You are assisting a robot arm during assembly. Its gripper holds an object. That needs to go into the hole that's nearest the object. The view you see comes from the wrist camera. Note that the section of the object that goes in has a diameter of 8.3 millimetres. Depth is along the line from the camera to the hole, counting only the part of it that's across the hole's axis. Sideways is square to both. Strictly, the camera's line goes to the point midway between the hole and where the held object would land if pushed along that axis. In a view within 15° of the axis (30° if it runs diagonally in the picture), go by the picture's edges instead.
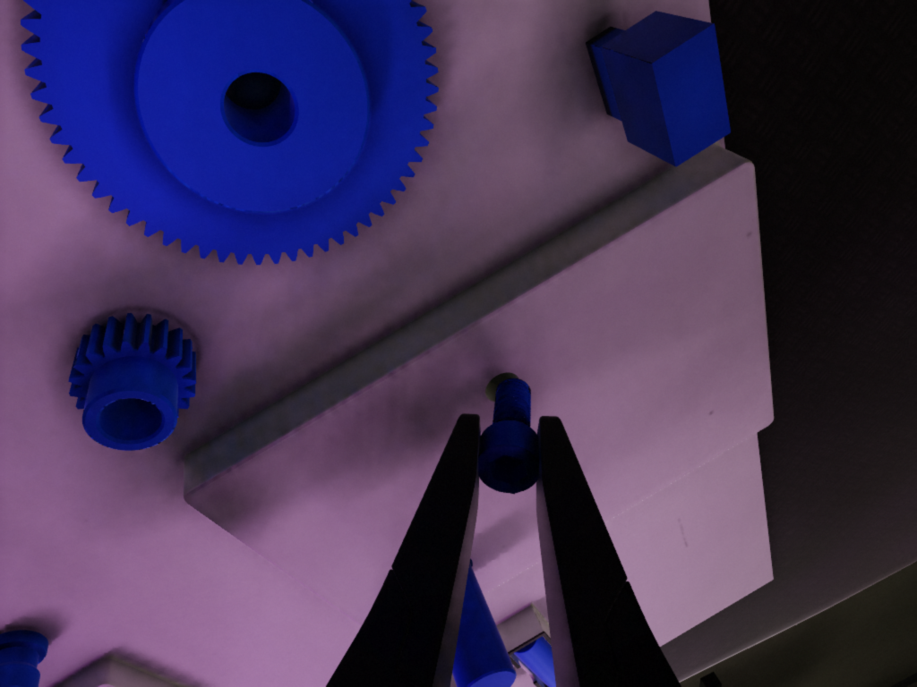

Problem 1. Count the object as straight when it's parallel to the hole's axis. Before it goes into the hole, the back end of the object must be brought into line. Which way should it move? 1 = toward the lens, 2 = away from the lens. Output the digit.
2
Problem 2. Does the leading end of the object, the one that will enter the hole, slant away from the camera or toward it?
away
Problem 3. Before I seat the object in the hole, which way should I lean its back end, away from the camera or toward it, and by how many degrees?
Away from the camera, by 19.0 degrees.
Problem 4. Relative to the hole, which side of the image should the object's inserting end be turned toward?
Left
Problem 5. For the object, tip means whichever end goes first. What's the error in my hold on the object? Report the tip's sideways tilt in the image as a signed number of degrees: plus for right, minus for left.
20.5°
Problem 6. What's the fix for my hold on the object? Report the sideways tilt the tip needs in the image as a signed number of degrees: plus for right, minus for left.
-20.5°
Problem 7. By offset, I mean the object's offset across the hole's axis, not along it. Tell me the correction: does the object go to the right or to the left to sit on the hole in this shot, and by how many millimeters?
To the left, 1.7 millimeters
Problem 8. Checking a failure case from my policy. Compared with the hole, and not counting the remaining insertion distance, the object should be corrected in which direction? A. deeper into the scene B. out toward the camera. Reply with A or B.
A
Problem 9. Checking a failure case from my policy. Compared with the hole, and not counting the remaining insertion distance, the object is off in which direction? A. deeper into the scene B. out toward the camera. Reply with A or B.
B
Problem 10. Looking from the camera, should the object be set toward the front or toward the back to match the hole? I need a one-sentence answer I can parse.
It should be set toward the back.
